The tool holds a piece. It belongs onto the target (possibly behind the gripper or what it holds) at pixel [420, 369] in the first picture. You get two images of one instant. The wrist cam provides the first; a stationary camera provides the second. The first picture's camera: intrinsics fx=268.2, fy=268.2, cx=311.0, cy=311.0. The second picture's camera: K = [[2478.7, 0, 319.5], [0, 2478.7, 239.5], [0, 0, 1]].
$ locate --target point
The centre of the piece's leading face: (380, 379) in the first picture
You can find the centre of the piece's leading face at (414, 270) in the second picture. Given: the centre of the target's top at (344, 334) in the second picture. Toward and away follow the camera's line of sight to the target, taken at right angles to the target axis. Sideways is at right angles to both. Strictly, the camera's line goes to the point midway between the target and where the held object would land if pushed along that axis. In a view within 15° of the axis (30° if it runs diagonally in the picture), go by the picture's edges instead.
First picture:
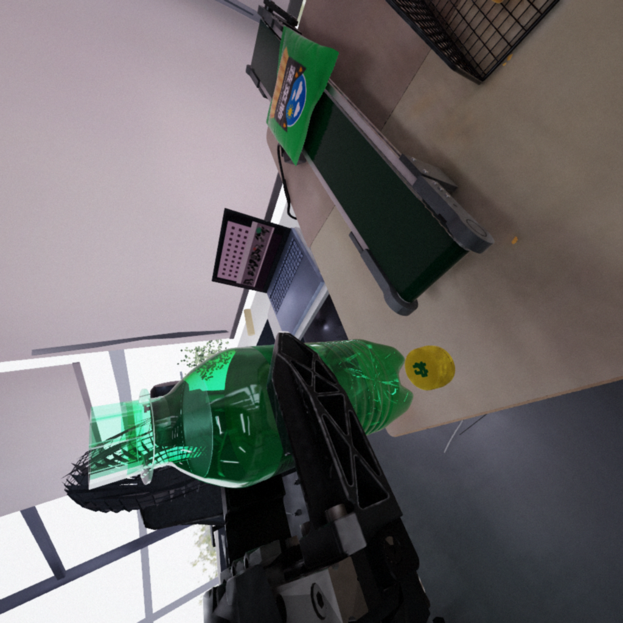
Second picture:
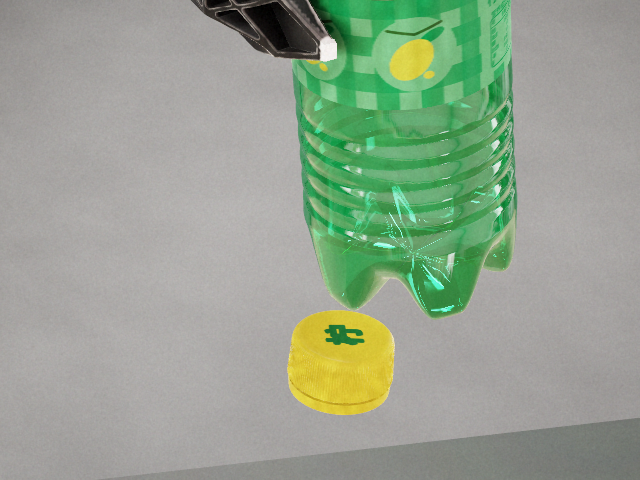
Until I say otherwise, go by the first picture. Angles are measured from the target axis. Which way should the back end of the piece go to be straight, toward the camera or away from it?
Away from the camera, by 9°.
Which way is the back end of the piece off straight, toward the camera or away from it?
Toward the camera, by 9°.
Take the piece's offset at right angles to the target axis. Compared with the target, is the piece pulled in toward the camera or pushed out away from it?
Pushed out
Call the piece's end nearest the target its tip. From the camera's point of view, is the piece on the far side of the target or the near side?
The far side
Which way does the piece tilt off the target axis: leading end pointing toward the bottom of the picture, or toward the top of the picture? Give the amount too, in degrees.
Down, 1°
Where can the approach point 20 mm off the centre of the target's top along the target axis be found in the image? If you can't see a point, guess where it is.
(401, 374)
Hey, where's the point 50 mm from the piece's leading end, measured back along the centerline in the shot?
(328, 391)
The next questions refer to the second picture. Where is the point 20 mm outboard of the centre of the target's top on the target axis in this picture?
(350, 274)
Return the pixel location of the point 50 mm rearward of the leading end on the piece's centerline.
(404, 116)
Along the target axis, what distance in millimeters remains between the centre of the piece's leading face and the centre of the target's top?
21.7 mm
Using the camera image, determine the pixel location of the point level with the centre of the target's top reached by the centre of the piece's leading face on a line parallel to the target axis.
(407, 335)
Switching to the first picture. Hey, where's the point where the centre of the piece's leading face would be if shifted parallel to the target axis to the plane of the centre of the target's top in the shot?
(400, 373)
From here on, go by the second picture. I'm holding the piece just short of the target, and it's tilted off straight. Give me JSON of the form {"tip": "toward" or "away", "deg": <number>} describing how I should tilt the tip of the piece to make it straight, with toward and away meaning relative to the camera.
{"tip": "toward", "deg": 3}
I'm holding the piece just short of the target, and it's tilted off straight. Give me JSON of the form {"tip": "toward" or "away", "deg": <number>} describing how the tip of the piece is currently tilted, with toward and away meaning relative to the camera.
{"tip": "away", "deg": 3}
